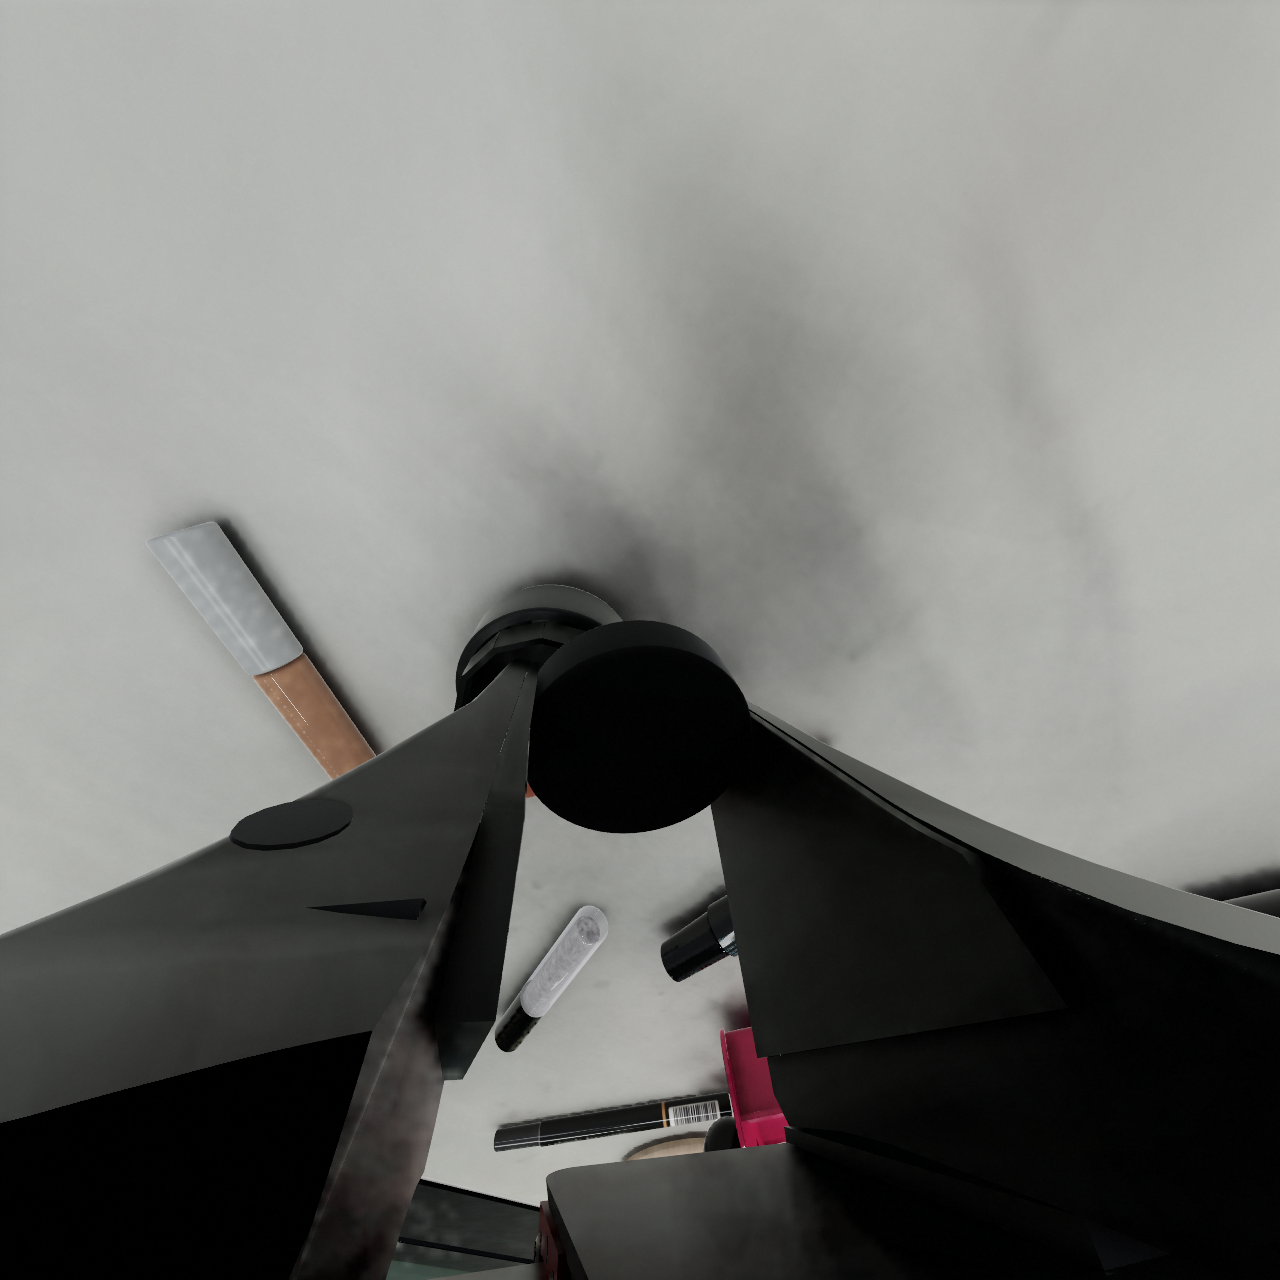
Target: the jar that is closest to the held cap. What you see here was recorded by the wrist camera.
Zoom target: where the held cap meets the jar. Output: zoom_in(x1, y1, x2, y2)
zoom_in(350, 350, 1000, 1000)
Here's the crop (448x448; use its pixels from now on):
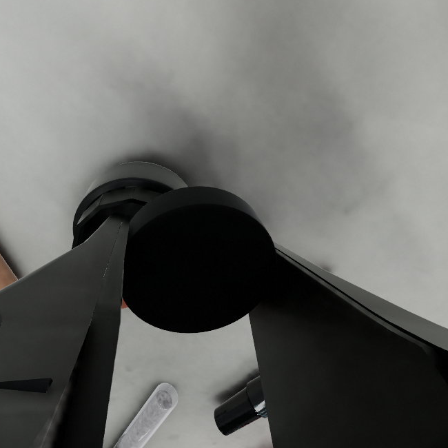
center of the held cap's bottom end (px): [194, 251]
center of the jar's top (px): [133, 253]
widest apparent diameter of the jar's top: 121 px
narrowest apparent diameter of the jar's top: 97 px
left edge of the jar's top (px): [71, 251]
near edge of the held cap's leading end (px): [201, 185]
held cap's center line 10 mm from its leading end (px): [198, 270]
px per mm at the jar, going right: 3.0
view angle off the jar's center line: 37°
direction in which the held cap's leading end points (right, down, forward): [-0.14, -0.44, 0.89]
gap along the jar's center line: 4.3 mm
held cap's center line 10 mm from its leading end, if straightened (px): [196, 270]
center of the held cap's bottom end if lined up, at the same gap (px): [132, 260]

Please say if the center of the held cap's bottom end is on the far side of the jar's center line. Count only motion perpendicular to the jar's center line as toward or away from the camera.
no

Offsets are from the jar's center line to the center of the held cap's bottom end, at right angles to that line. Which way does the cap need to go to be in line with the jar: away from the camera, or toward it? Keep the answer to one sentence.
It needs to go away from the camera.

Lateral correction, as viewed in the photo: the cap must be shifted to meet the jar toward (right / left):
Left

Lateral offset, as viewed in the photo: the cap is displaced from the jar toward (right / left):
Right

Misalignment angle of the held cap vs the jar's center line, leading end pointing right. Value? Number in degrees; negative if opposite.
-4

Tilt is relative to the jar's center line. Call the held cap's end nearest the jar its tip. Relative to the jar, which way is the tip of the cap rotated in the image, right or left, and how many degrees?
Left, 4 degrees
